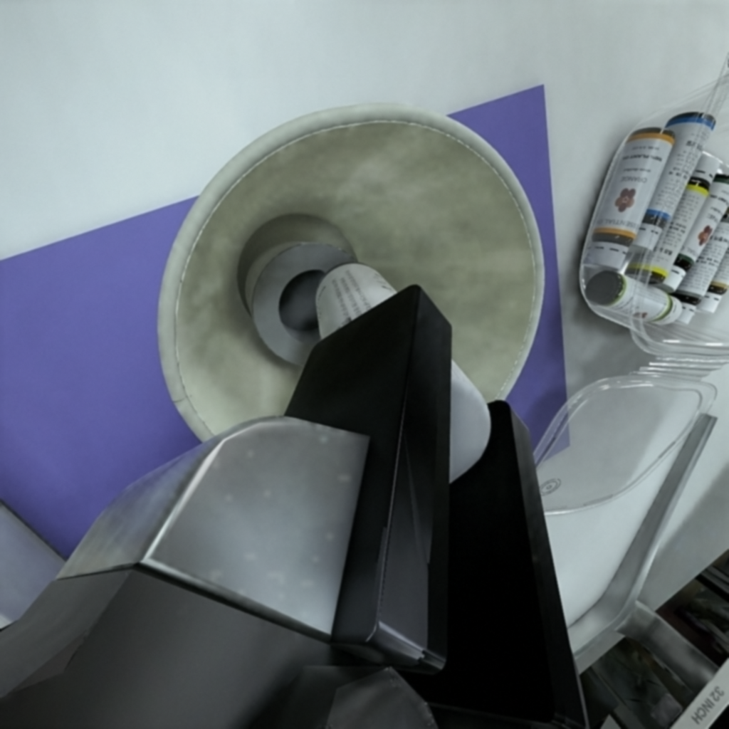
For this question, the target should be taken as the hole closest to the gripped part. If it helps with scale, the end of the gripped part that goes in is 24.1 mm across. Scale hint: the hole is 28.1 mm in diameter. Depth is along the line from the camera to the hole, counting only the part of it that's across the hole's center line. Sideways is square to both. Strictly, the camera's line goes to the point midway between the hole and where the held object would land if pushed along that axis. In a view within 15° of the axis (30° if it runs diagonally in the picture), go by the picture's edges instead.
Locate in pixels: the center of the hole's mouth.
[317, 308]

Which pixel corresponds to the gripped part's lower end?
[350, 296]

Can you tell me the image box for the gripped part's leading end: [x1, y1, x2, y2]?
[315, 260, 384, 329]

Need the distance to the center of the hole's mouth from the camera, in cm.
13.3 cm

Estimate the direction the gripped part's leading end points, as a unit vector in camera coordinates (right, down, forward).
[-0.17, -0.43, 0.89]

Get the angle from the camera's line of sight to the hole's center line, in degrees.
17°

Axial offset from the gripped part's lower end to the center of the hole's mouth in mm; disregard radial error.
14.6 mm

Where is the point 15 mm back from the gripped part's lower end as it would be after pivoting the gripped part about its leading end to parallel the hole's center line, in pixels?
[366, 304]

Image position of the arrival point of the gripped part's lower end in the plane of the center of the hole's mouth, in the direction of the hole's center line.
[338, 290]

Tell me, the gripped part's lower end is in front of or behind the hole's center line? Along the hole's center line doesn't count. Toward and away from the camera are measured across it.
behind

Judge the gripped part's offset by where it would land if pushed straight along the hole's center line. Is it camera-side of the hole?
No.

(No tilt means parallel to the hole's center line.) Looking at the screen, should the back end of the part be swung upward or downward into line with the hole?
upward

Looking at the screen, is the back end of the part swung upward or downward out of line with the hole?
downward

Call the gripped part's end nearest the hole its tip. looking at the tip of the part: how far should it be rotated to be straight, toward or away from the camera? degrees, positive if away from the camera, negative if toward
-6°

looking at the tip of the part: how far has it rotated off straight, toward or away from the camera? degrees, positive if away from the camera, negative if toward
+6°
